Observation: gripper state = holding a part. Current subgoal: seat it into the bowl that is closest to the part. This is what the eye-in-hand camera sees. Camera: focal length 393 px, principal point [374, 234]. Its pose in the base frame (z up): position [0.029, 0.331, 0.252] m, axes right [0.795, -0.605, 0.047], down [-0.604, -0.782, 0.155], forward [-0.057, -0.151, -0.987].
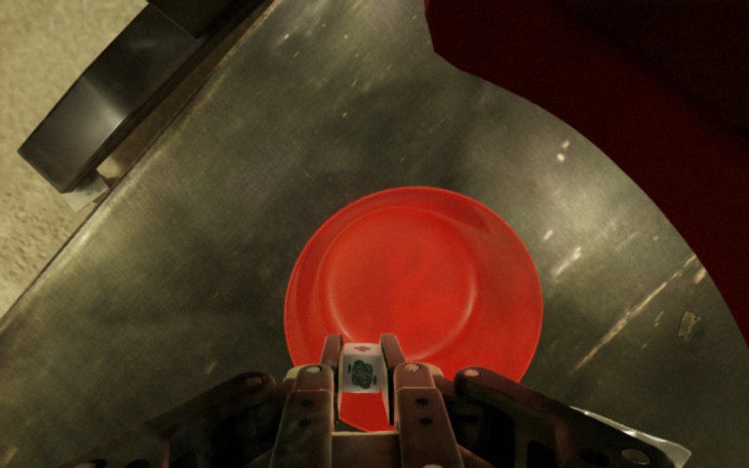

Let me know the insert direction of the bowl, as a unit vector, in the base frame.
[0.00, 0.00, -1.00]
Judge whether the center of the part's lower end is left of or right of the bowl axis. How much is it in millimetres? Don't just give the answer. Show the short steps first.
Leading end at [361, 360], bowl at [414, 318]
Gap along the axis ≈ 3.4 mm
Pushed straight in, it lands at [361, 356]
Its miss has a component of 59.9 px left
Scale that way ≈ 2.2 px/mm
Offset = 59.9 / 2.2 = 27.2 mm
Answer: left, 27.2 mm
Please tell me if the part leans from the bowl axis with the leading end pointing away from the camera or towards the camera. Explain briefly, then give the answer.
Leading end at [361, 360]
10 mm back along its center line: [361, 368]
If it were straight, that would be at [361, 371]
The difference has a component of 2.4 px towards the camera
At about 2.2 px/mm, that's 2.4 / 2.2 = 1.1 mm
Its back end leans asin(1.1 / 10) = 6° that way, so its leading end points away from the camera
Answer: away
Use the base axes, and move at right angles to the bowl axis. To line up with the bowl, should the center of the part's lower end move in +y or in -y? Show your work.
Move right ≈ 27.2 mm, along [0.89, -0.45, 0.00]
Move away from the camera ≈ -12.8 mm, along [-0.45, -0.89, 0.00]
y: 27.2 × -0.45 + -12.8 × -0.89 = -0.8 mm
Answer: -y
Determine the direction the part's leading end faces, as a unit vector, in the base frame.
[-0.07, -0.09, -0.99]
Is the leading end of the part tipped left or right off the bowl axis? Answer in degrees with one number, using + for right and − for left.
-1
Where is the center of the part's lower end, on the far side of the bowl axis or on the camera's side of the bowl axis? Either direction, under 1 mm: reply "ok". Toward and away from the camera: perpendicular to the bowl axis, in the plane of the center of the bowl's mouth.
far side
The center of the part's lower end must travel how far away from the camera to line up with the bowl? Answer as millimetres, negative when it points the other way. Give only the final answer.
-12.8
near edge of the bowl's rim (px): [391, 191]
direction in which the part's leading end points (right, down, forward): [-0.05, -0.05, 1.00]
